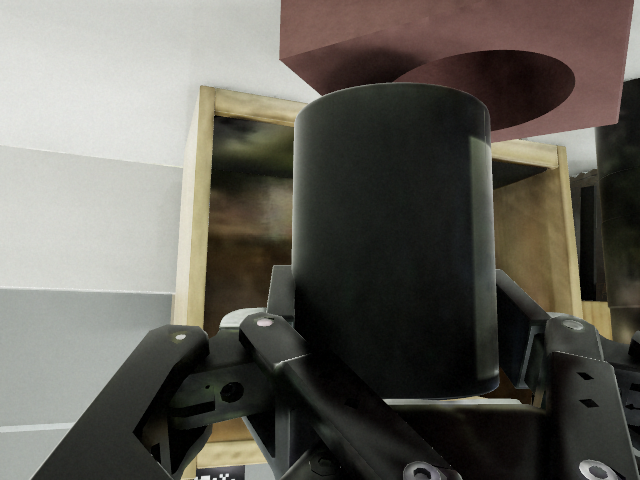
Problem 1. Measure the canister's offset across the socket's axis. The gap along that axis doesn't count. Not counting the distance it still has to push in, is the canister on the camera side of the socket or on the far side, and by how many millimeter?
On the camera side, 17.3 mm.
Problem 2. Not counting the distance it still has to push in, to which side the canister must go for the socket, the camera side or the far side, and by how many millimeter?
To the far side, 17.3 mm.
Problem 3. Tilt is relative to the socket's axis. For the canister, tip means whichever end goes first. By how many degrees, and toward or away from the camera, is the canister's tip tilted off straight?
4.1 degrees, toward the camera.
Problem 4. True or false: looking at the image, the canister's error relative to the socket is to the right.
False
